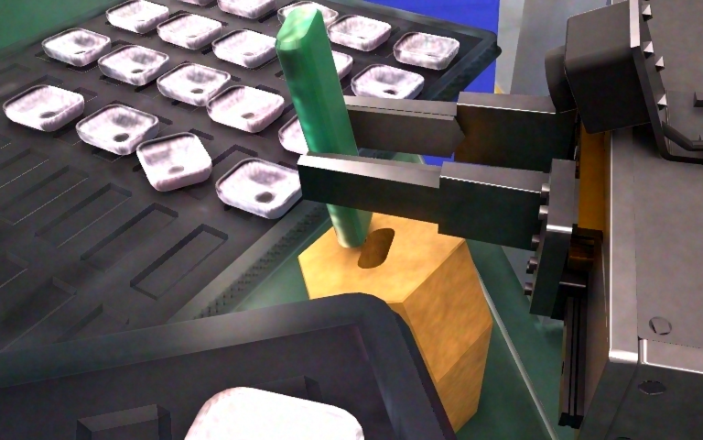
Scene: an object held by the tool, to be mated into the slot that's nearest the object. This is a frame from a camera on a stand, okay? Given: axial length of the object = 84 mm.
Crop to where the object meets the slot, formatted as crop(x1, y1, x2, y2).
crop(260, 30, 530, 300)
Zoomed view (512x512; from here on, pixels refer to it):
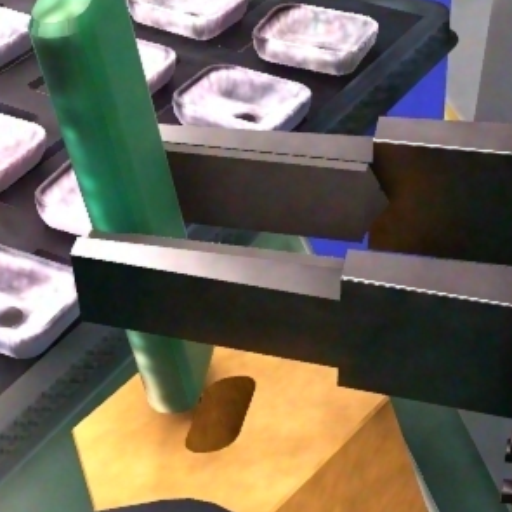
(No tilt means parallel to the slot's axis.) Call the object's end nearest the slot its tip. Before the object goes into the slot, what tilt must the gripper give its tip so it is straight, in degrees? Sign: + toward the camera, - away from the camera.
+13°
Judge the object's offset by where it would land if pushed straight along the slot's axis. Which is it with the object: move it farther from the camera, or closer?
Move it closer to the camera, 10 mm.
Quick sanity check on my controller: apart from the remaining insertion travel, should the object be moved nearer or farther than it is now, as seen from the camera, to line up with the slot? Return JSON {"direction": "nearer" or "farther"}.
{"direction": "nearer"}
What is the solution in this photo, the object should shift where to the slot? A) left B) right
B
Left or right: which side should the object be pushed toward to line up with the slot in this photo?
right
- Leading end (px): (183, 376)
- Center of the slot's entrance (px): (220, 413)
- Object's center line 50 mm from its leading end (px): (123, 168)
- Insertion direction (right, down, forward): [0.34, 0.78, 0.53]
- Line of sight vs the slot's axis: 55°
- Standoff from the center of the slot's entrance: 4 mm
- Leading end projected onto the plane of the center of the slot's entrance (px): (190, 393)
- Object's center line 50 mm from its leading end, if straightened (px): (83, 148)
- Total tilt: 14°
